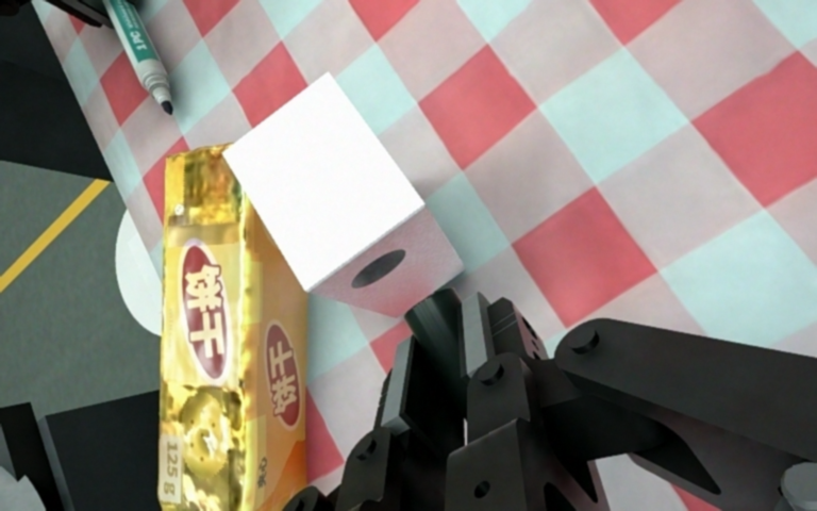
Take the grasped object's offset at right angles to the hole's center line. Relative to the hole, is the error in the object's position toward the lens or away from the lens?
Toward the lens
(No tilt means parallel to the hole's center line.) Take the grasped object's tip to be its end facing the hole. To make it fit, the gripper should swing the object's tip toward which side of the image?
Left
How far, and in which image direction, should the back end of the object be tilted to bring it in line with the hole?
4° to the right
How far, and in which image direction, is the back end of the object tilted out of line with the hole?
4° to the left
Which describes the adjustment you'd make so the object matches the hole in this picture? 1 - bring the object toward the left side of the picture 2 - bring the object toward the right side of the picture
1
